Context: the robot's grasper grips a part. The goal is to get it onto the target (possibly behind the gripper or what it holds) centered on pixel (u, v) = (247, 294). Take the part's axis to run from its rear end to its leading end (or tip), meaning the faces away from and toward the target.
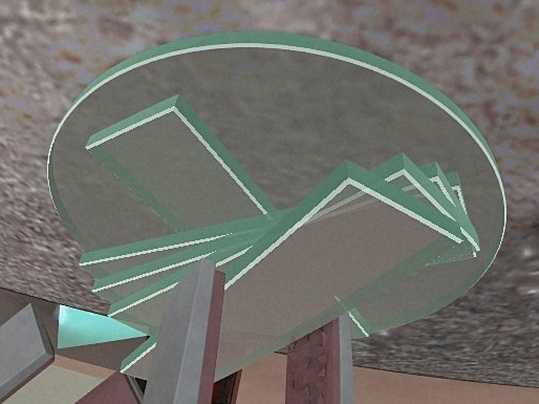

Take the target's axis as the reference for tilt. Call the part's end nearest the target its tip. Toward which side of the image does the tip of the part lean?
Left
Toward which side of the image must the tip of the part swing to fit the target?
Right
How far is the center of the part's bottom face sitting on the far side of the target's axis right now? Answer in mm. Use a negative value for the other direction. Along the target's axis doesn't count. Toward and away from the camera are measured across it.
0
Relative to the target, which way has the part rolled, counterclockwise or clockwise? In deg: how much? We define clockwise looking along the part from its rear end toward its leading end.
11° counterclockwise
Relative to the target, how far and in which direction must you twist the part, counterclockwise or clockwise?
Twist it 11° clockwise.
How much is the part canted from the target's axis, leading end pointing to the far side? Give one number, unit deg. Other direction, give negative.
3
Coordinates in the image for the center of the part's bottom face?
x=241, y=317
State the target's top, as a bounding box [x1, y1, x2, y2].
[106, 169, 479, 347]
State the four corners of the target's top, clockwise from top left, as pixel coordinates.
x=106, y=316, x=404, y=169, x=479, y=245, x=174, y=347
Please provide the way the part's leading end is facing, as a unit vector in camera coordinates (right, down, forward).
[0.13, -0.79, 0.61]
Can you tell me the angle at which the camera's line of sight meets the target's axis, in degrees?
64
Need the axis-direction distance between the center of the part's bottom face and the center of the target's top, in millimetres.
7
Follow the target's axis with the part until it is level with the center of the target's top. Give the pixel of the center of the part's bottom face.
x=245, y=293
